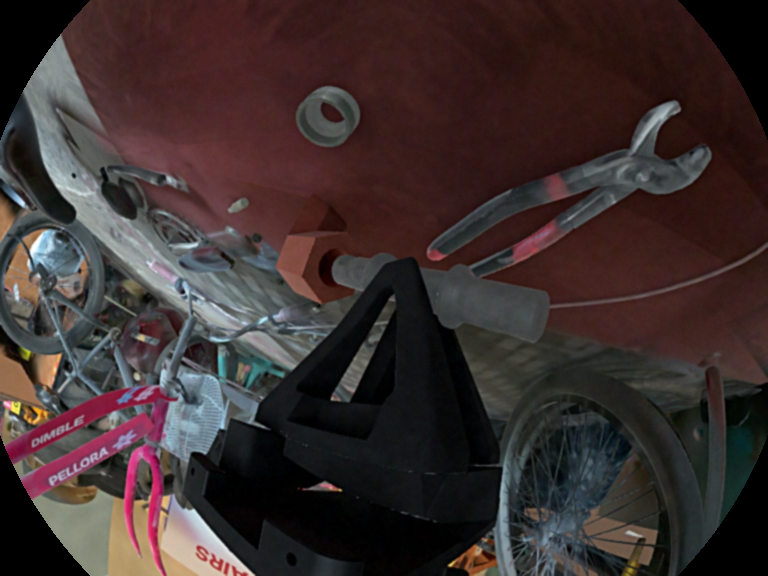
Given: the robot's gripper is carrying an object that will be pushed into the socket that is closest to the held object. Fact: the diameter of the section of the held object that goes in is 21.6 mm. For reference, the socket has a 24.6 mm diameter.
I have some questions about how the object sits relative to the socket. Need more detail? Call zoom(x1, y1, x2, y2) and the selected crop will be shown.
zoom(240, 180, 460, 400)
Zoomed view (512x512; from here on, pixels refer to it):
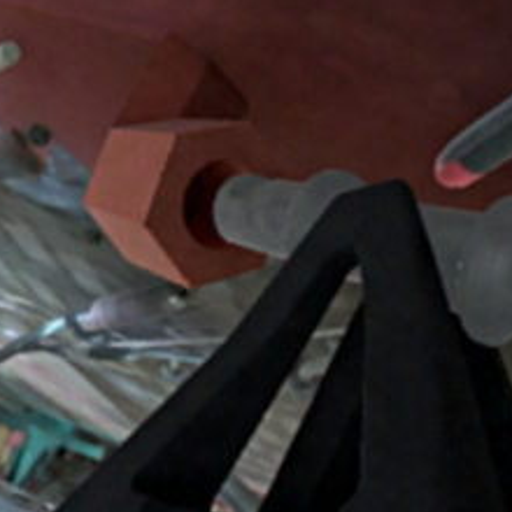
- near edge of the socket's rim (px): (183, 196)
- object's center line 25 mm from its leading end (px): (310, 224)
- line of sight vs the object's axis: 36 deg
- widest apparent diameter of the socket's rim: 91 px
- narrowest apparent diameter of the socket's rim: 76 px
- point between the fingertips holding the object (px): (398, 218)
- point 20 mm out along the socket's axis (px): (266, 215)
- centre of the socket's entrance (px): (222, 204)
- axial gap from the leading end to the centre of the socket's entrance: 22.2 mm

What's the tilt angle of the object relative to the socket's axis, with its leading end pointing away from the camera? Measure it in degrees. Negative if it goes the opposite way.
0
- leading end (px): (240, 208)

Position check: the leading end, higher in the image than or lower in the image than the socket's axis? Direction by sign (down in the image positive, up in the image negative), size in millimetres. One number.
-0.2
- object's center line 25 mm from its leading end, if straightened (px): (309, 224)
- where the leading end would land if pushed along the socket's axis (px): (193, 197)

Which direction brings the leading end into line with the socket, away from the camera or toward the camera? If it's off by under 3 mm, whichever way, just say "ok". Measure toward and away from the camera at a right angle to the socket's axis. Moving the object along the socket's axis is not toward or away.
away

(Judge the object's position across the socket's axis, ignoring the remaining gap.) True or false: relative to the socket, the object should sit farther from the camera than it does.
True
